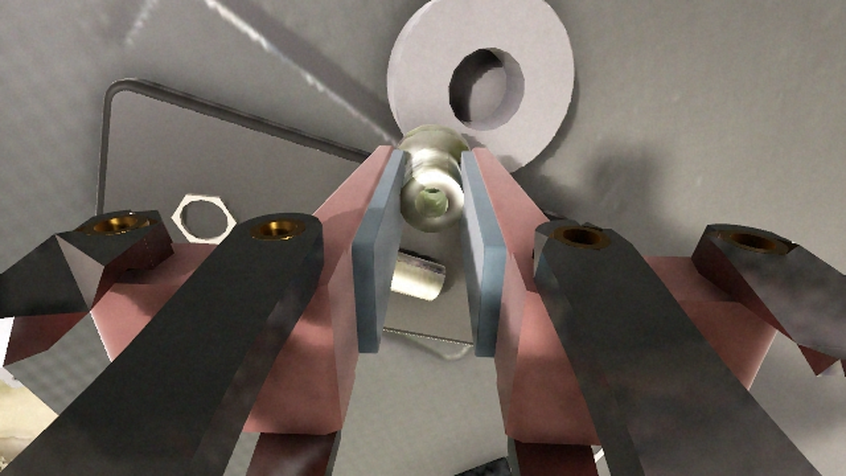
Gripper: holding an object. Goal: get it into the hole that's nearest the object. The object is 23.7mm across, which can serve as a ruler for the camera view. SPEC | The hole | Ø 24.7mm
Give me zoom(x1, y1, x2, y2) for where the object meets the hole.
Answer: zoom(230, 0, 590, 360)
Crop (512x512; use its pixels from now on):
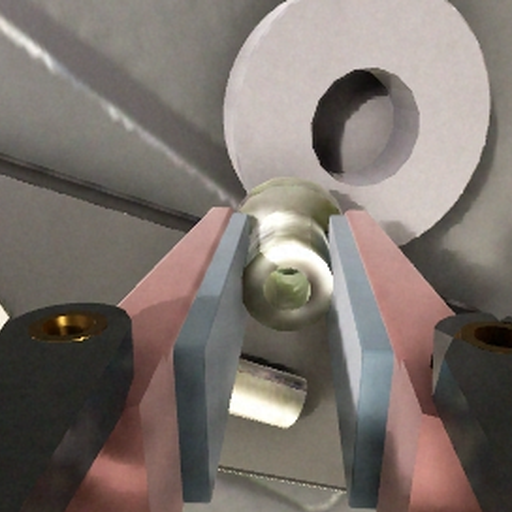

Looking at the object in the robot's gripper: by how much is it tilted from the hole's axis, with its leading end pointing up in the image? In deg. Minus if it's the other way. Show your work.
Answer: Leading end at (289, 233)
20 mm back along its center line: (288, 271)
If it were straight, that would be at (310, 264)
The difference has a component of 6.7 px down in the image
At about 5.3 px/mm, that's 6.7 / 5.3 = 1.3 mm
Its rear end leans asin(1.3 / 20) = 4° that way, so its leading end points up in the image
=> +4

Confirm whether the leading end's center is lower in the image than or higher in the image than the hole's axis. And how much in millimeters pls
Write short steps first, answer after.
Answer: Leading end at (289, 233), hole at (366, 129)
Gap along the axis ≈ 13.8 mm
Pushed straight in, it lands at (277, 217)
Its miss has a component of 85.0 px down in the image
Scale that way ≈ 4.52 px/mm
Offset = 85.0 / 4.52 = 18.8 mm
=> lower, 18.8 mm

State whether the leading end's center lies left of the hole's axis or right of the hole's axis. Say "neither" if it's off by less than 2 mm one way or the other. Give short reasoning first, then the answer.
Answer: Leading end at (289, 233), hole at (366, 129)
Gap along the axis ≈ 13.8 mm
Pushed straight in, it lands at (277, 217)
Its miss has a component of 85.5 px left
Scale that way ≈ 4.29 px/mm
Offset = 85.5 / 4.29 = 19.9 mm
=> left

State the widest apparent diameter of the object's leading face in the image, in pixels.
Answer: 115 px

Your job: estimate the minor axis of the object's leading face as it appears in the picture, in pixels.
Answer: 107 px

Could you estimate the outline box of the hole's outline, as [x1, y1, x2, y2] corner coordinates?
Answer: [311, 67, 419, 186]

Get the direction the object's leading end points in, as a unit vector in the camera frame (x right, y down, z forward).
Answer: [0.03, -0.50, 0.86]

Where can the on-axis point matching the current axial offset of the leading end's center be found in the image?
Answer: (387, 137)
